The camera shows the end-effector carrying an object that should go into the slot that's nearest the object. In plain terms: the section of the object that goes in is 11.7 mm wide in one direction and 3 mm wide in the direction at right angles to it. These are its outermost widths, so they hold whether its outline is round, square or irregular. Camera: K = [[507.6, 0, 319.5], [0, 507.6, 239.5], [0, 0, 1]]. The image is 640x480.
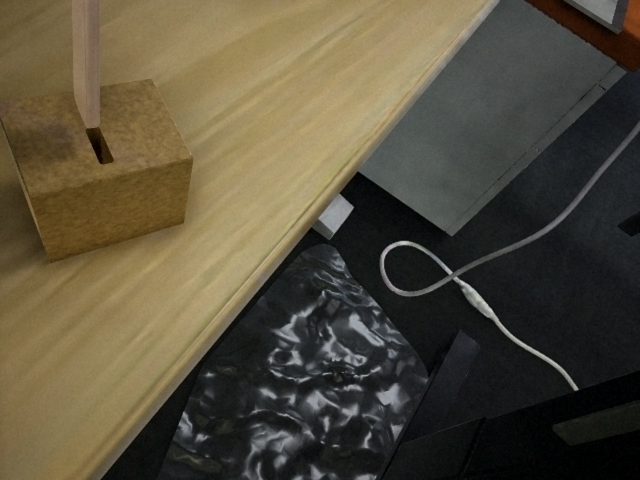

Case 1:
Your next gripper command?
Swing the object's top 4° to the left, pivoting on its leading end. Shift the object 0.0023 m to the right and 0.0024 m nearer to the camera. Then guide it straight in.
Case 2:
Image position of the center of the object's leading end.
[86, 114]
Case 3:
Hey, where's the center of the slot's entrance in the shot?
[99, 145]
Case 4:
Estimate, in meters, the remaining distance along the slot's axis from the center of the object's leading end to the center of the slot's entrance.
0.0091 m
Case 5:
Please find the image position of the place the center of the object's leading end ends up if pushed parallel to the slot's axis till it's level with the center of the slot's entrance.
[89, 138]
